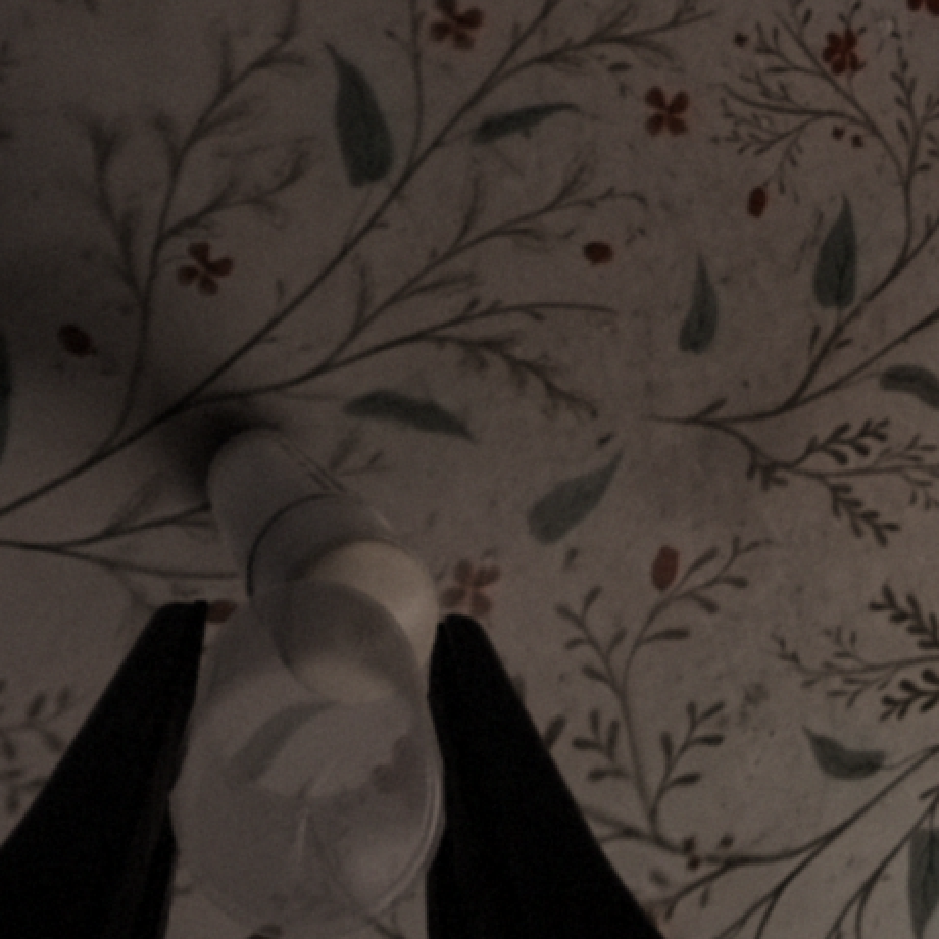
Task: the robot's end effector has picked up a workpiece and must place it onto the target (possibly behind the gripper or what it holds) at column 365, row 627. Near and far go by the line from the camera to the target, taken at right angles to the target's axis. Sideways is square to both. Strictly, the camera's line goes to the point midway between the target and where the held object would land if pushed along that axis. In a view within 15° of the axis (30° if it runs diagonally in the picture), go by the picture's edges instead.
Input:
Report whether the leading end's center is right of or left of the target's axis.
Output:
Left
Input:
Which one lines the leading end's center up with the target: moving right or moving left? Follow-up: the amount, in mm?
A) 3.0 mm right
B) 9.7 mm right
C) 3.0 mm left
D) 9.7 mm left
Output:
B
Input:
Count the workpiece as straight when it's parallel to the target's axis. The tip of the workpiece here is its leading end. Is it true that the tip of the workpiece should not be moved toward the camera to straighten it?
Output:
No
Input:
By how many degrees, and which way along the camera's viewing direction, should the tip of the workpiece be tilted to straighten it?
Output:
9° toward the camera
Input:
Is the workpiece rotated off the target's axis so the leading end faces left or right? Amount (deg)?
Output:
Right, 9°
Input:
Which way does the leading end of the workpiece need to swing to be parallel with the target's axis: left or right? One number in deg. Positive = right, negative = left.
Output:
-9
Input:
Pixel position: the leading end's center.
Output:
(310, 690)
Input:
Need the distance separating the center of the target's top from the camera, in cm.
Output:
12.9 cm
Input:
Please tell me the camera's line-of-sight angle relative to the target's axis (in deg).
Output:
26°
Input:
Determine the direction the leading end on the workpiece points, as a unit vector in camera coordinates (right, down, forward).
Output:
[-0.01, 0.05, 1.00]
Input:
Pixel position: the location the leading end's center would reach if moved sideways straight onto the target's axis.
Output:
(392, 666)
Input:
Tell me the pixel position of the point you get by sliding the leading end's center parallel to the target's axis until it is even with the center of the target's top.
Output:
(290, 648)
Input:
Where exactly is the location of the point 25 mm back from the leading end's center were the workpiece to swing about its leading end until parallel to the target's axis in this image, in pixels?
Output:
(368, 812)
